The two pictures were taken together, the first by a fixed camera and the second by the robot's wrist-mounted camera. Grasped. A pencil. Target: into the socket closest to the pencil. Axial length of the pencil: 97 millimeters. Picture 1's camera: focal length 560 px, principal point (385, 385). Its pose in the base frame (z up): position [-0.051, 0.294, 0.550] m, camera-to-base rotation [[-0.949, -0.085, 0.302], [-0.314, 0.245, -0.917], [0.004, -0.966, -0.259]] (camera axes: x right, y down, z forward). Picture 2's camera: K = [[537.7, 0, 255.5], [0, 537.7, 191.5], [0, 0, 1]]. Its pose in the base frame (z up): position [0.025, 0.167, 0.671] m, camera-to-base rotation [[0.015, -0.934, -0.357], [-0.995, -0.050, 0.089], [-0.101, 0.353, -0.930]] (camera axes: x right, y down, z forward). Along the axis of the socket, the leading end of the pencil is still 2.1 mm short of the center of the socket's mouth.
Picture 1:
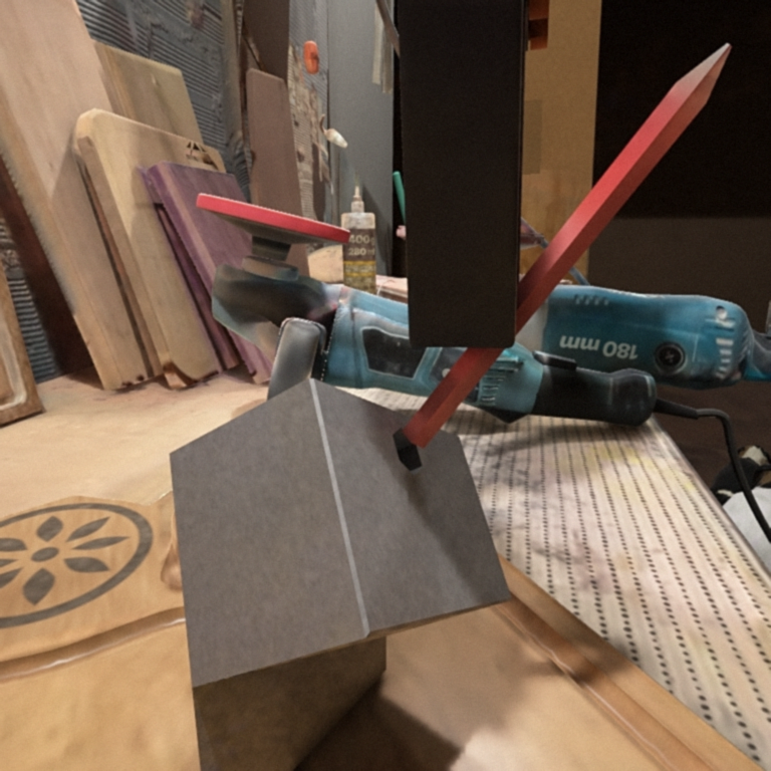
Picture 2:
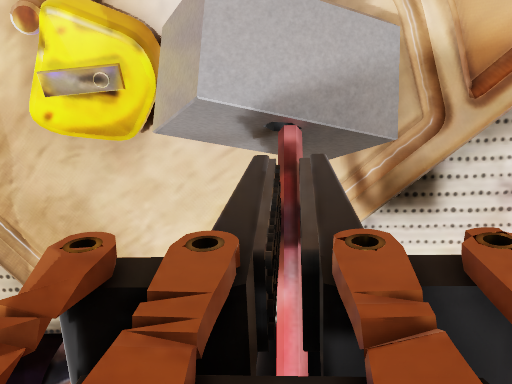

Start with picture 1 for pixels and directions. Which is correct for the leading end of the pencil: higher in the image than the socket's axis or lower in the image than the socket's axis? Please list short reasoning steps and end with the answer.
Leading end at (414, 437), socket at (407, 451)
Gap along the axis ≈ 2.1 mm
Pushed straight in, it lands at (407, 440)
Its miss has a component of 9.7 px toward the top of the picture
Scale that way ≈ 4.24 px/mm
Offset = 9.7 / 4.24 = 2.3 mm
So: higher

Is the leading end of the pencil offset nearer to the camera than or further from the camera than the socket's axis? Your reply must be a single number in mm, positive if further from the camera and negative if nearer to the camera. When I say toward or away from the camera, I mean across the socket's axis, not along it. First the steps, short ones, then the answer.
Picture 1: leading end at (414, 437), socket at (407, 451)
Picture 2: leading end at (290, 132), socket at (282, 127)
Let g be the gap along the axis, d the offset away from picture 1's camera, and s the offset downward in picture 1
s ≈ -2.3 mm
In picture 1 it looks 2.8 mm out along the axis: 0.92 g + 0.4 d = 2.8
In picture 2 it looks 2.5 mm across the axis (right is positive): 0.99 d - 0.16 s = 2.5
Solving: g = 2.1 mm, d = 2.2 mm
So: 2.2

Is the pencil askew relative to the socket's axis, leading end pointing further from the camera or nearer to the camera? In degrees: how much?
2° further

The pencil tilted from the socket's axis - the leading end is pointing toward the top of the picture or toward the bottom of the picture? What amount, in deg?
25° down
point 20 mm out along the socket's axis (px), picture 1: (483, 418)
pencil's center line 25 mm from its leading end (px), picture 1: (479, 356)
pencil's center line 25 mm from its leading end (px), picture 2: (290, 196)
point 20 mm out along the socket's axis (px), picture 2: (279, 187)
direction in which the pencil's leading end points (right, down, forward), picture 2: [0.03, -0.83, 0.56]
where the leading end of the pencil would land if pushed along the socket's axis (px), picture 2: (290, 125)
